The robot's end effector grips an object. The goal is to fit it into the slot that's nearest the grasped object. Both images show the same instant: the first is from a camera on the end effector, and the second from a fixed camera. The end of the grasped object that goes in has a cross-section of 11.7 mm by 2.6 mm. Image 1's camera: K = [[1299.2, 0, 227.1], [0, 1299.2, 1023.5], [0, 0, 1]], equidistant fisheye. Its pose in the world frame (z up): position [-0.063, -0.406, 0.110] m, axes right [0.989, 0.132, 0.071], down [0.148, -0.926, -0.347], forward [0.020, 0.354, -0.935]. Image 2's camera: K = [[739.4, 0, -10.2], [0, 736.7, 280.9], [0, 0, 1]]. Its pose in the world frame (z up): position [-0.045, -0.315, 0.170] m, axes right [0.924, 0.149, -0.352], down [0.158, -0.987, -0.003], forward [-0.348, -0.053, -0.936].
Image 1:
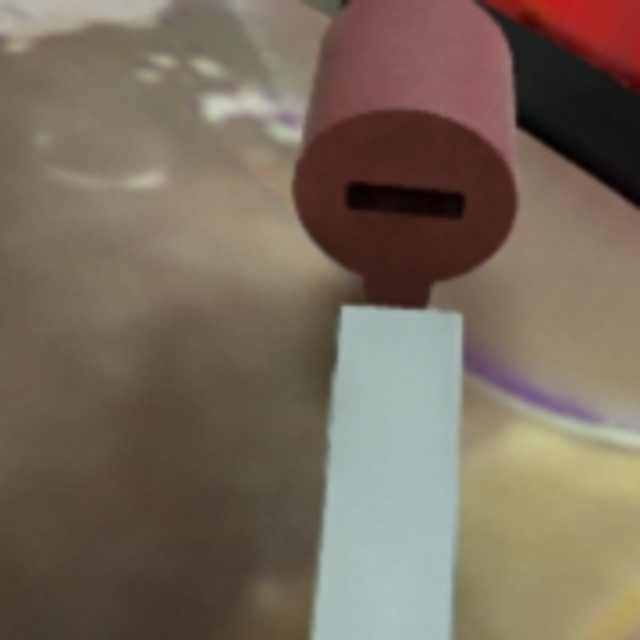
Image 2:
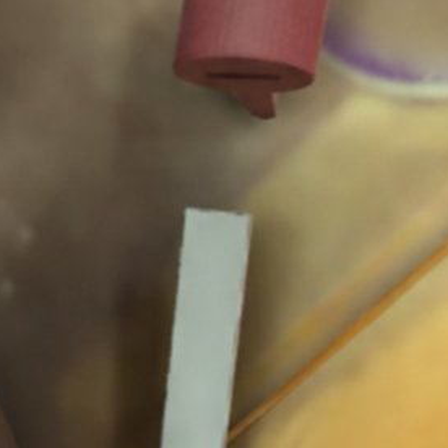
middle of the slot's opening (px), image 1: (405, 200)
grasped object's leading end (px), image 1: (399, 314)
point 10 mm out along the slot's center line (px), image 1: (401, 249)
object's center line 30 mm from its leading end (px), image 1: (385, 572)
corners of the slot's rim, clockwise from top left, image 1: (346, 181), (465, 193), (462, 220), (345, 208)
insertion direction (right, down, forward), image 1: [0.13, -0.93, 0.35]
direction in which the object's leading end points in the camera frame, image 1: [0.10, -0.97, 0.20]
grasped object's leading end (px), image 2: (218, 210)
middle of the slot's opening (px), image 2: (241, 76)
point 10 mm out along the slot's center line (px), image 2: (232, 131)
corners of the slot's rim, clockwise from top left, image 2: (203, 72), (278, 74), (280, 80), (206, 77)
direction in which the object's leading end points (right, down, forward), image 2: [0.06, -0.98, -0.19]
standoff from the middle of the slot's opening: 24.6 mm
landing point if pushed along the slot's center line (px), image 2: (241, 73)
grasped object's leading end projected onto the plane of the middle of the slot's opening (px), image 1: (409, 185)
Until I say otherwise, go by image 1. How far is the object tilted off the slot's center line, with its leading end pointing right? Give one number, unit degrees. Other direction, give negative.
-1
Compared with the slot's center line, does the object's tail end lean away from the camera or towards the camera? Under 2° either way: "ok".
away
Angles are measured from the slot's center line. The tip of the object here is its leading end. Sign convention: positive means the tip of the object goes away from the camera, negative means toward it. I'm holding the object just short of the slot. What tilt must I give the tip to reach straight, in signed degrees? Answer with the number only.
9
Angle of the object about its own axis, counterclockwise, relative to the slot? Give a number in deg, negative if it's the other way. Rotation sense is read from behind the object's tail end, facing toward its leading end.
+2
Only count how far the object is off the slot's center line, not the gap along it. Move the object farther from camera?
Yes
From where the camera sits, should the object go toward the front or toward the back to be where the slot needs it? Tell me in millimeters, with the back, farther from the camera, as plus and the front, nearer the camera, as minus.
+2.2 mm
